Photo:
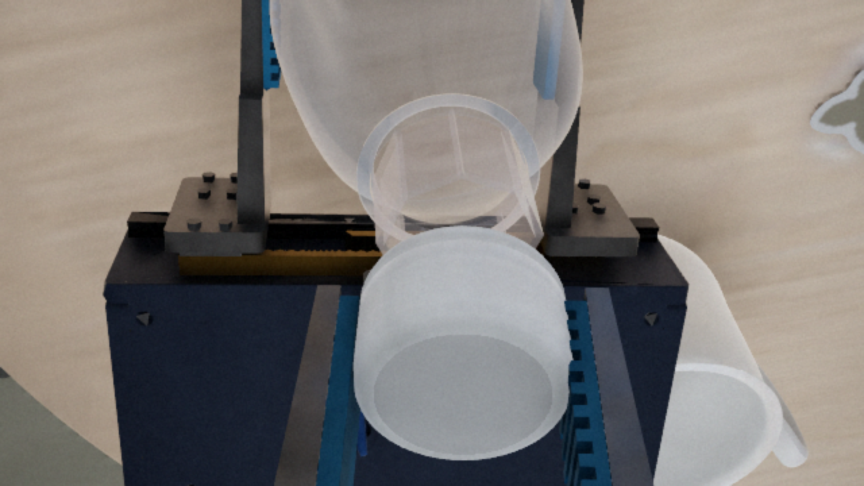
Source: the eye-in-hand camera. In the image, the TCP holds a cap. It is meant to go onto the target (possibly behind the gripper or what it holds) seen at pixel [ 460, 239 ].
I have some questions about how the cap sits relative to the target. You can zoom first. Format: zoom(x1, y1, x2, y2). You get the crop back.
zoom(310, 166, 630, 486)
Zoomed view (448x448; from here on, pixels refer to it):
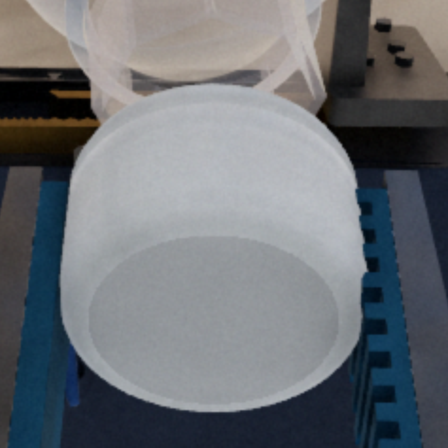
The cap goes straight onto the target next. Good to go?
No. Swing the cap's tail end 5° right, pivoting on its leading end. Move the cap 0.9 mm right and 5.8 mm towards the camera. Then slide it straight on.
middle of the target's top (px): (209, 103)
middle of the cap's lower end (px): (212, 182)
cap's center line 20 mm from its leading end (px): (213, 312)
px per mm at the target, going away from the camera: 6.5
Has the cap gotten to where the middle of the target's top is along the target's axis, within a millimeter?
no
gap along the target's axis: 7.4 mm
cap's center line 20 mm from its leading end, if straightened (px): (231, 313)
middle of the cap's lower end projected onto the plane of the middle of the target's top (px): (207, 140)
